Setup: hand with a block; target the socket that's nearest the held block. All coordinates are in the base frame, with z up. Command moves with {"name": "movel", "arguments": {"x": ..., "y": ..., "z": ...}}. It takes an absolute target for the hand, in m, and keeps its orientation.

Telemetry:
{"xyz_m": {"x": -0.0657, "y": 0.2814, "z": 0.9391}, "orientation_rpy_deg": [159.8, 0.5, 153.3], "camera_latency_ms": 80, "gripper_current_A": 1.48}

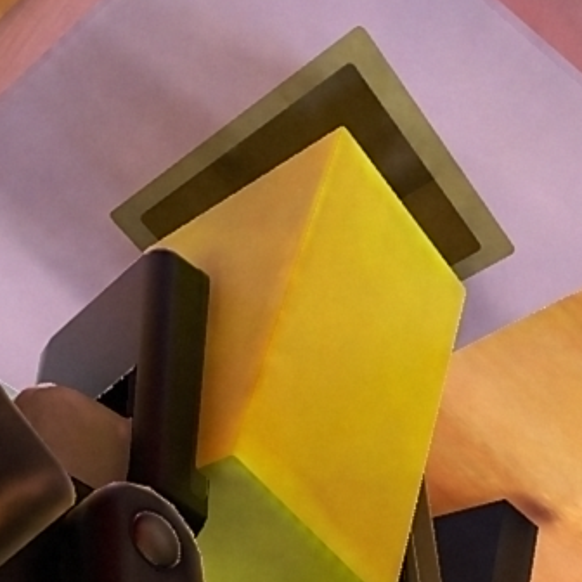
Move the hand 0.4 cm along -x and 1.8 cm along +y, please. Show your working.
Now at {"x": -0.0657, "y": 0.2814, "z": 0.9391}
Move by {"x": -0.0040, "y": 0.0180, "z": 0.0000}
x: -0.0657 - 0.0040 = -0.0697
y: 0.2814 + 0.0180 = 0.2994
z: 0.9391 + 0.0000 = 0.9391
Answer: {"name": "movel", "arguments": {"x": -0.0697, "y": 0.2994, "z": 0.9391}}
